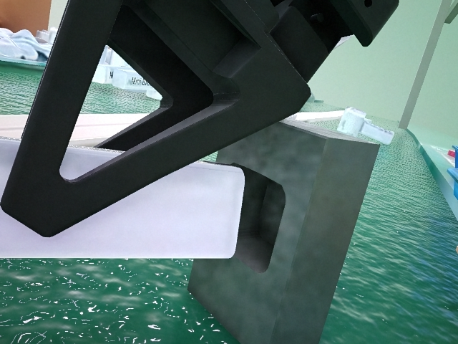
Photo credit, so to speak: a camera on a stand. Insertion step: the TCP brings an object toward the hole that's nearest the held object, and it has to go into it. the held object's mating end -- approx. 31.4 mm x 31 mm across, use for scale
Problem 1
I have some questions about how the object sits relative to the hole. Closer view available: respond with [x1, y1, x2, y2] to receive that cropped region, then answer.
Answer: [80, 60, 320, 300]
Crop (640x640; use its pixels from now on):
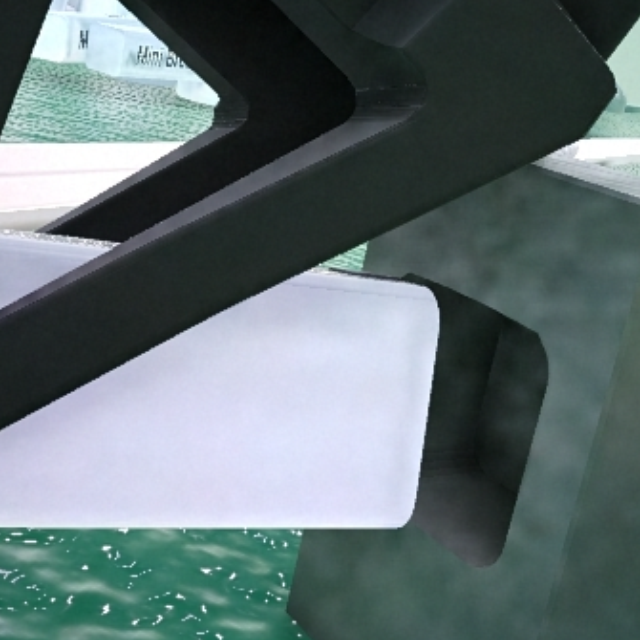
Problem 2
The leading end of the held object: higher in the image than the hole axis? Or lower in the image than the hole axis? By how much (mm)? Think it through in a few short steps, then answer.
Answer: Leading end at [372, 390], hole at [441, 413]
Gap along the axis ≈ 6.9 mm
Pushed straight in, it lands at [412, 389]
Its miss has a component of 25.6 px up in the image
Scale that way ≈ 7.4 px/mm
Offset = 25.6 / 7.4 = 3.5 mm
So: higher, 3.5 mm
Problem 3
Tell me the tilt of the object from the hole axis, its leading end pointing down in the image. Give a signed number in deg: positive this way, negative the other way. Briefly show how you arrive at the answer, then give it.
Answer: Leading end at [372, 390]
20 mm back along its center line: [230, 380]
If it were straight, that would be at [244, 393]
The difference has a component of 14.1 px up in the image
At about 8.1 px/mm, that's 14.1 / 8.1 = 1.7 mm
Its rear end leans asin(1.7 / 20) = 5° that way, so its leading end points down in the image
So: 5
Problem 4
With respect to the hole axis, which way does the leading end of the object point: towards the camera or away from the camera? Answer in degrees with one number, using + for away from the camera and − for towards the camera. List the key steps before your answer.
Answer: Leading end at [372, 390]
20 mm back along its center line: [230, 380]
If it were straight, that would be at [244, 393]
The difference has a component of 17.2 px away from the camera
At about 4.28 px/mm, that's 17.2 / 4.28 = 4.0 mm
Its rear end leans asin(4.0 / 20) = 12° that way, so its leading end points towards the camera
So: -12
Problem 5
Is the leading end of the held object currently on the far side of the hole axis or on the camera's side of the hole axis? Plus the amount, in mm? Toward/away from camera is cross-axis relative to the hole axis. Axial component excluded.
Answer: far side, 5.8 mm
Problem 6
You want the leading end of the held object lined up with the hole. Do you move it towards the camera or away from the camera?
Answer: towards
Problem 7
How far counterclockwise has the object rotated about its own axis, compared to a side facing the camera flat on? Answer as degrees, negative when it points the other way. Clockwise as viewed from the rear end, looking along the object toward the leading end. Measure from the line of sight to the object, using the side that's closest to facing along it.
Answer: -8
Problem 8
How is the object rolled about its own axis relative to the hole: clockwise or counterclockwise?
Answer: counterclockwise
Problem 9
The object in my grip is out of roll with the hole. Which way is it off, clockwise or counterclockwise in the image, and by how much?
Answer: Counterclockwise, by 11°.
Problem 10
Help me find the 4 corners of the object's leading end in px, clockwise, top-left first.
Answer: [340, 266], [446, 286], [411, 538], [312, 475]
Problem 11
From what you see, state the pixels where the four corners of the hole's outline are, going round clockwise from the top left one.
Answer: [394, 261], [559, 339], [494, 584], [345, 472]
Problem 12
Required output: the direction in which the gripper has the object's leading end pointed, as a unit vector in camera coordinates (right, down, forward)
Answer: [0.88, 0.10, 0.46]
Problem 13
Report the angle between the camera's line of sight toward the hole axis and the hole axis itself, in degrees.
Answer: 48°
